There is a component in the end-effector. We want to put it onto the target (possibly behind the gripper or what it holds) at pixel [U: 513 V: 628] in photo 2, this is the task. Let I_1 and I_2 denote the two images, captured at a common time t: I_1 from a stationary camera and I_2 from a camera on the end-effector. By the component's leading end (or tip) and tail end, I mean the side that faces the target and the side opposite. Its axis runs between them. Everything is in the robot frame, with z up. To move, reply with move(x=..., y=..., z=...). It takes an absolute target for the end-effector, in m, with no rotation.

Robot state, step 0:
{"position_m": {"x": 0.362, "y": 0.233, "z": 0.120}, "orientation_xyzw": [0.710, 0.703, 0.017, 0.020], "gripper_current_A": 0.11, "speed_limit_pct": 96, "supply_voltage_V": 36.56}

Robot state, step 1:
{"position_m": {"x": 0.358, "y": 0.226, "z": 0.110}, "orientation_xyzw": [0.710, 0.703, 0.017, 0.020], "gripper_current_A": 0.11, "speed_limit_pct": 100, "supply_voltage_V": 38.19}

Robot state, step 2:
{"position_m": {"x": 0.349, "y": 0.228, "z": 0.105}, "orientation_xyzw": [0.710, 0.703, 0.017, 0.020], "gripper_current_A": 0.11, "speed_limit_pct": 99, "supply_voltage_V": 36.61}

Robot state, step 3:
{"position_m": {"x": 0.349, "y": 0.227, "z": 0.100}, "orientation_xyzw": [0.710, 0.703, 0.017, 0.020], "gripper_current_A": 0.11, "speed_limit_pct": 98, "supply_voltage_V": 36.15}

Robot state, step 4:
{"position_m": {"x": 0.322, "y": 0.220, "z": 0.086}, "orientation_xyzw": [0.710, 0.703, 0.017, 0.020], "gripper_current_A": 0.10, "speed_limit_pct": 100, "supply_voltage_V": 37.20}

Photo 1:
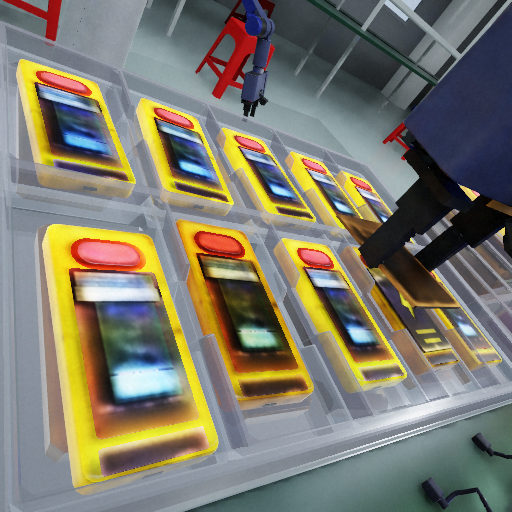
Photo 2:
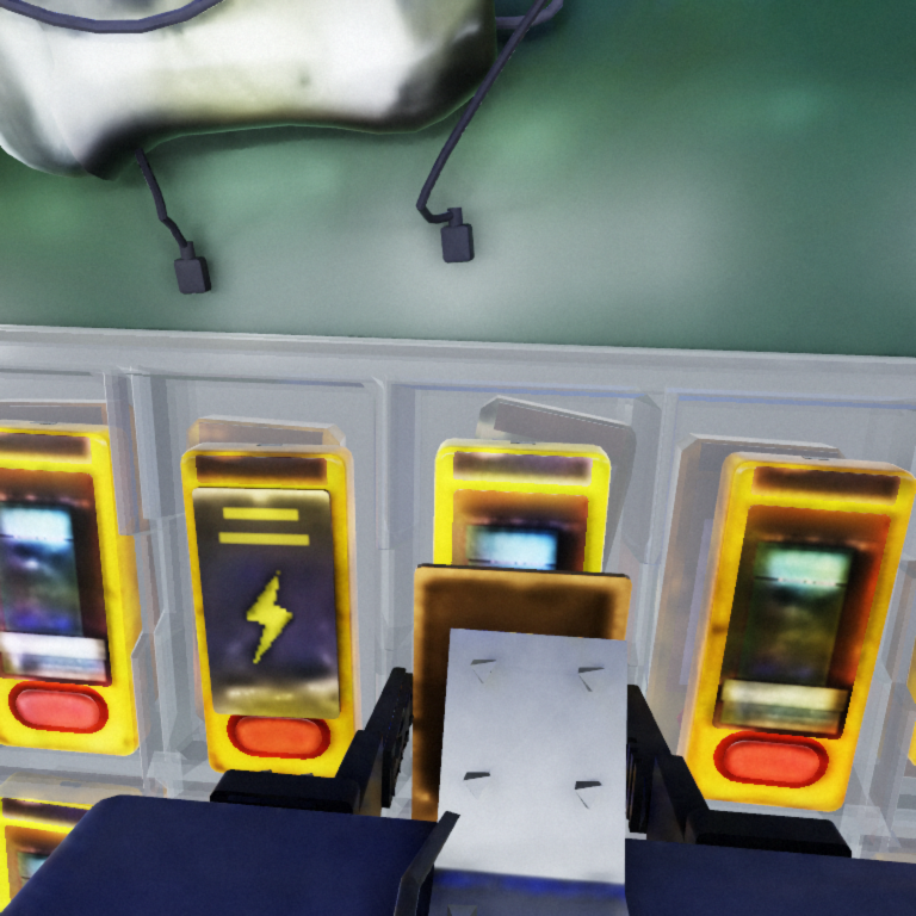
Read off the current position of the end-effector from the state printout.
{"x": 0.322, "y": 0.220, "z": 0.086}
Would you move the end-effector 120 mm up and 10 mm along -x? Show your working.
Now at {"x": 0.322, "y": 0.220, "z": 0.086}
Move by {"x": -0.010, "y": 0.000, "z": 0.120}
x: 0.322 - 0.010 = 0.312
y: 0.220 + 0.000 = 0.220
z: 0.086 + 0.120 = 0.206
=> move(x=0.312, y=0.220, z=0.206)
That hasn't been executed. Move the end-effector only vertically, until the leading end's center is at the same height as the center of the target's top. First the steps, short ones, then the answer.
Now at {"x": 0.322, "y": 0.220, "z": 0.086}
Move by {"x": 0.000, "y": 0.000, "z": -0.054}
x: 0.322 + 0.000 = 0.322
y: 0.220 + 0.000 = 0.220
z: 0.086 - 0.054 = 0.032
=> move(x=0.322, y=0.220, z=0.032)
